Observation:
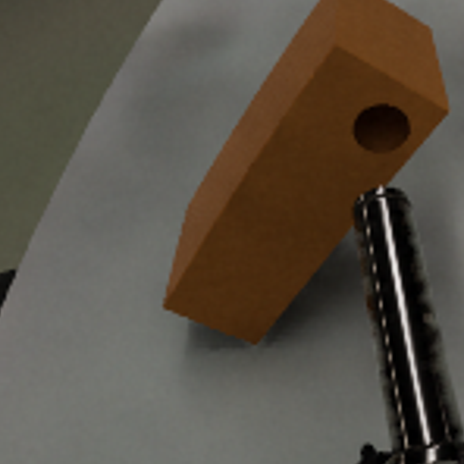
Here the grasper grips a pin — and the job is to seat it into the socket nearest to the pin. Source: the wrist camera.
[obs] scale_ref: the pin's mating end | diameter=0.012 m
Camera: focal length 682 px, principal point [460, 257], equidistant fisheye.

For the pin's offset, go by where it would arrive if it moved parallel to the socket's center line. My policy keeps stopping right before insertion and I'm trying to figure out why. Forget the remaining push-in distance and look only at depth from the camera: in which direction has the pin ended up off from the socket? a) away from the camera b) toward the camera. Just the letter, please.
b

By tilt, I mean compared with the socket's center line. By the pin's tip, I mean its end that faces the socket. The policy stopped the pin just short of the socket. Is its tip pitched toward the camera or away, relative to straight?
Its tip is pitched toward the camera.

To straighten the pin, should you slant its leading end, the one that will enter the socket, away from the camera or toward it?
away

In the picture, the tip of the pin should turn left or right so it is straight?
right

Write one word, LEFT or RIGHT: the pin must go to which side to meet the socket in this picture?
RIGHT

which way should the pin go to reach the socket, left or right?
right
